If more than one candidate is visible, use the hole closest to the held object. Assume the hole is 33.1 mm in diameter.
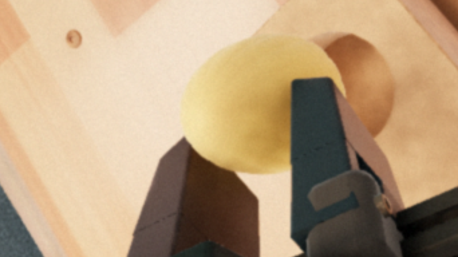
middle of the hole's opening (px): (334, 92)
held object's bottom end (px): (280, 102)
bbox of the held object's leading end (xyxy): [217, 33, 346, 169]
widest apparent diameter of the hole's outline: 122 px
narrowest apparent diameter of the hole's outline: 114 px
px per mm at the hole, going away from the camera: 3.5
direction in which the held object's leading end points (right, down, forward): [0.32, -0.09, 0.94]
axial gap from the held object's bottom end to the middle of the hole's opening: 32 mm
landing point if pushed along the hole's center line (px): (324, 93)
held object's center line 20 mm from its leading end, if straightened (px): (244, 108)

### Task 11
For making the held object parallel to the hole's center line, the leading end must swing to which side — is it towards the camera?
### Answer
yes

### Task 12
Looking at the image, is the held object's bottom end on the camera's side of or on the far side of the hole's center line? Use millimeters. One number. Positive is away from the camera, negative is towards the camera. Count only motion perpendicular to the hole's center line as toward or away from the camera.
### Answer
+3
